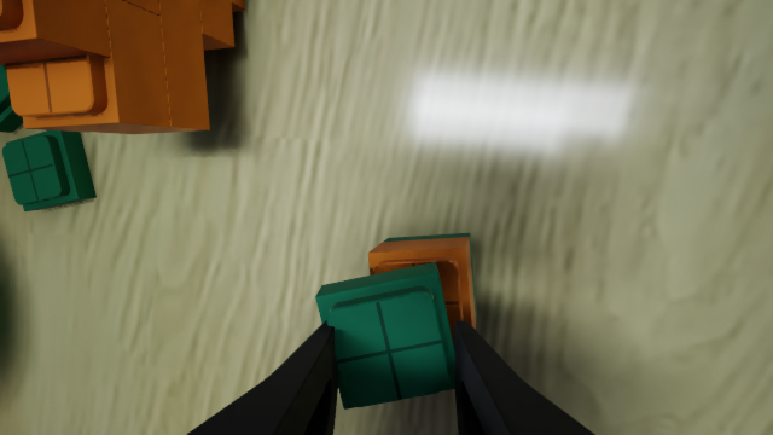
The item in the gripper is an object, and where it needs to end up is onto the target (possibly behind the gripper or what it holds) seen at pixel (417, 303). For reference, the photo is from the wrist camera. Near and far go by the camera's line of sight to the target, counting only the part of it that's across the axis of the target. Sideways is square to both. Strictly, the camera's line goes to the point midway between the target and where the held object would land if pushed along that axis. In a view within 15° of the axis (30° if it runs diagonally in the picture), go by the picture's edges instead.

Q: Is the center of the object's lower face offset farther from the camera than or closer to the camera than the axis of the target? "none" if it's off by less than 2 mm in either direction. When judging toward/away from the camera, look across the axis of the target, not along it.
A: Farther
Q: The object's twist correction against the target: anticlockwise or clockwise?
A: The twist correction is clockwise.
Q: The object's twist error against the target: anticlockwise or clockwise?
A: The twist error is anticlockwise.
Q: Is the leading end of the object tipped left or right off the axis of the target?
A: Left
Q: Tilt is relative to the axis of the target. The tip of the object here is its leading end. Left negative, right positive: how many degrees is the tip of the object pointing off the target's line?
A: -11°
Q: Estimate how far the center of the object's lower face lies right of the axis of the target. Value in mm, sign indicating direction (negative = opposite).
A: -3.3
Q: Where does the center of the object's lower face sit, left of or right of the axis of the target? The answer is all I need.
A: Left
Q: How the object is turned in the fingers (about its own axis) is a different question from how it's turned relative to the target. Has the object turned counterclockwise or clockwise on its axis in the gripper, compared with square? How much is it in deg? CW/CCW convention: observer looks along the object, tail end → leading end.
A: 12° counterclockwise
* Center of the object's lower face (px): [390, 327]
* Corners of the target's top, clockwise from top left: [371, 263], [457, 259], [464, 345], [380, 345]
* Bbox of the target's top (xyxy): [371, 259, 464, 345]
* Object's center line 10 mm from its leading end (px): [389, 343]
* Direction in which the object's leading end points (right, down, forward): [0.03, -0.16, 0.99]
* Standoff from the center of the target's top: 17.5 mm
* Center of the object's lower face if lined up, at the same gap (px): [406, 324]
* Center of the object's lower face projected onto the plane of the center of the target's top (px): [403, 307]
